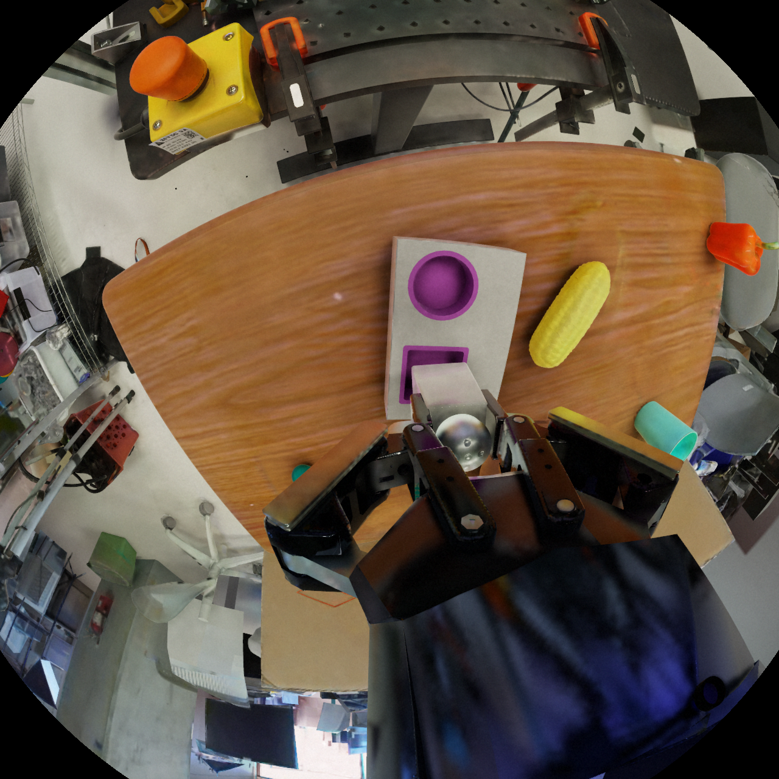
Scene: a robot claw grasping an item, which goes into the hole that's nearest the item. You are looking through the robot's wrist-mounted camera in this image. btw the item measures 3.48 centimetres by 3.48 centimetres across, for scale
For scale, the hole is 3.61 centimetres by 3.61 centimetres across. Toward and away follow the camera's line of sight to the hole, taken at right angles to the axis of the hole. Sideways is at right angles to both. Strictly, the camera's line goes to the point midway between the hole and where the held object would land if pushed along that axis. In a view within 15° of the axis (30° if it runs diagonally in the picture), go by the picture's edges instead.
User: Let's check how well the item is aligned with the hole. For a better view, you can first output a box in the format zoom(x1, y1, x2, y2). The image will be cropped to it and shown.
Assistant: zoom(330, 320, 530, 520)
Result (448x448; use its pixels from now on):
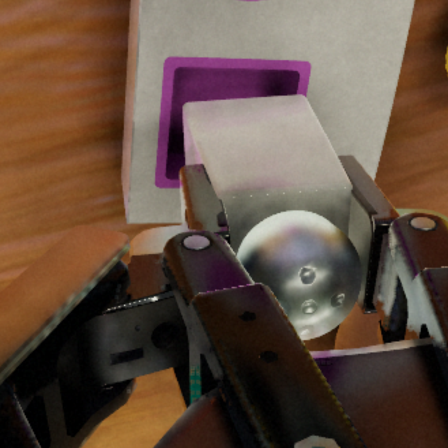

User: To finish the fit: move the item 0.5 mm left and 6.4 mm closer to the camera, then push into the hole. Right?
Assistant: Not yet. Tilt the item's rear end 10° farther from the camera, pivoting on its leading end. Twist it 7° clockwise, as seen from its rear end. Then make that move, and slide it straight in.
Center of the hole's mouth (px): (231, 126)
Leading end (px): (245, 156)
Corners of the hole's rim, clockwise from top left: (174, 66), (300, 70), (281, 179), (164, 179)
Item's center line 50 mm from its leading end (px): (280, 237)
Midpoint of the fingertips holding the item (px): (268, 196)
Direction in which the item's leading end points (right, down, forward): [-0.01, -0.36, 0.93]
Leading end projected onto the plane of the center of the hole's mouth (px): (240, 143)
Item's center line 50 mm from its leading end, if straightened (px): (290, 267)
